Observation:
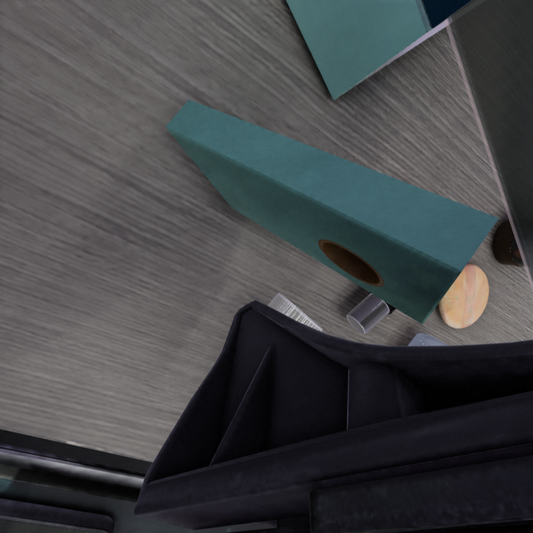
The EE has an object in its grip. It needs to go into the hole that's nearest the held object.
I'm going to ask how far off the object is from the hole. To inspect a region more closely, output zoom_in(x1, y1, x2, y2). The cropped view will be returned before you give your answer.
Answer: zoom_in(250, 190, 440, 380)
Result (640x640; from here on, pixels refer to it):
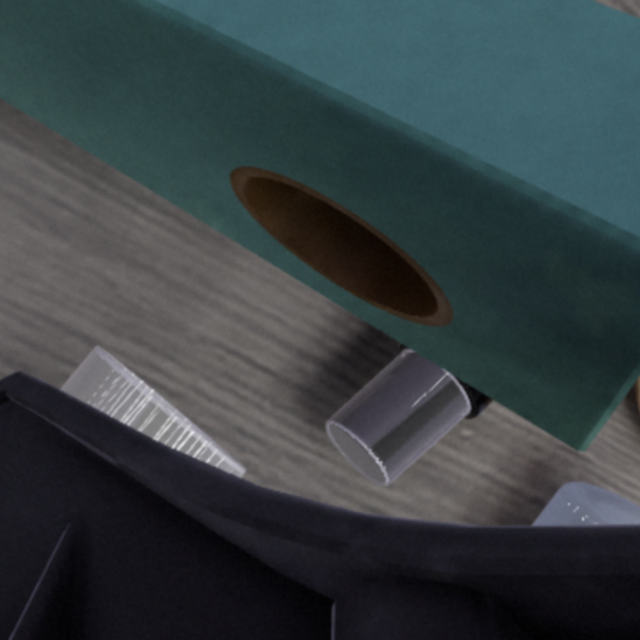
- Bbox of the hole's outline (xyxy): [242, 176, 437, 316]

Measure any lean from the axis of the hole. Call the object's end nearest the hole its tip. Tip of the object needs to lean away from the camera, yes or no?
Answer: Yes
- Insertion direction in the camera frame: [0.61, -0.79, 0.09]
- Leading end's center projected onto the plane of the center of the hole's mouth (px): [294, 240]
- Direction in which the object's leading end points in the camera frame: [0.64, -0.77, 0.02]
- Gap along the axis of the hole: 2.84 cm
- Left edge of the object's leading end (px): [97, 344]
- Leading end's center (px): [170, 405]
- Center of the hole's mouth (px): [335, 247]

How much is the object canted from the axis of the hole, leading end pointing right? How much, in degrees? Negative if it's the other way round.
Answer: 3

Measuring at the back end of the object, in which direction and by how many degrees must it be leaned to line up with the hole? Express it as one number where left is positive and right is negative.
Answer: -3°
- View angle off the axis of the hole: 75°
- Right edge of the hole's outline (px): [433, 315]

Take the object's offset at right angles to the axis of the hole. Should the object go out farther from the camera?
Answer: No

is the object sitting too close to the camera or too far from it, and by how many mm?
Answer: too far from the camera, 8.9 mm
